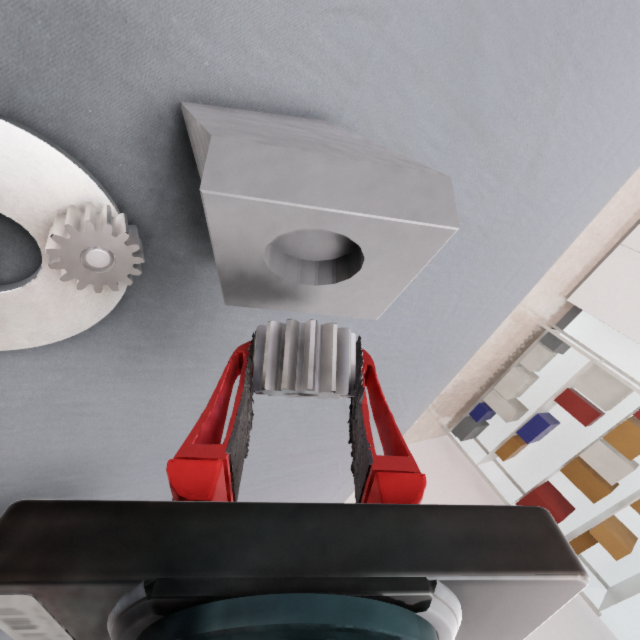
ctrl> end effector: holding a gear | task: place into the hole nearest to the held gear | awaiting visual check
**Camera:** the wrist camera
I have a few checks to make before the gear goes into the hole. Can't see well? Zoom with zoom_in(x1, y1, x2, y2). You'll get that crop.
zoom_in(210, 170, 460, 420)
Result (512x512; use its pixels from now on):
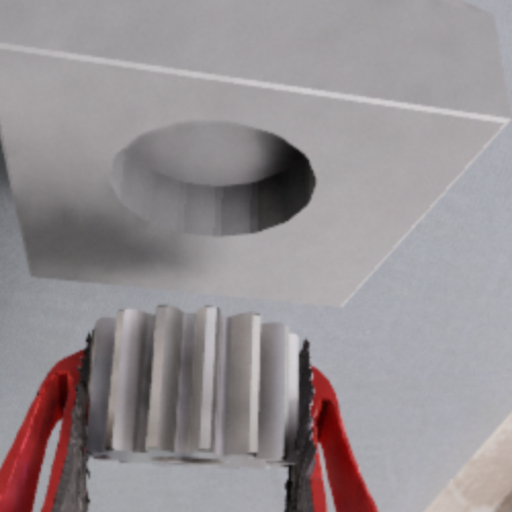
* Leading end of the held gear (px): (195, 335)
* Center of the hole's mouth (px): (213, 186)
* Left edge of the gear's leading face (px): (93, 329)
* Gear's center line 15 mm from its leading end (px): (191, 407)
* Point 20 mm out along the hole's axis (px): (209, 266)
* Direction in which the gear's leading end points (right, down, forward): [0.04, -0.95, 0.30]
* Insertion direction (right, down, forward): [0.03, -0.92, 0.39]
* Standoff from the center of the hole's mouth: 34.7 mm
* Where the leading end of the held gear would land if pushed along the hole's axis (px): (202, 192)
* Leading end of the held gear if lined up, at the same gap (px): (207, 331)
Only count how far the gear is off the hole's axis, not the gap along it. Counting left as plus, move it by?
-2.3 mm
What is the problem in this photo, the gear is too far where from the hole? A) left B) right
A
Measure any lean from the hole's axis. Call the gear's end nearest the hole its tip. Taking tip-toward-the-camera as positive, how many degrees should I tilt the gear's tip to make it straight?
-5.2 degrees
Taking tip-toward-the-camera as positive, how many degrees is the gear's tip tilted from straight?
5.2 degrees
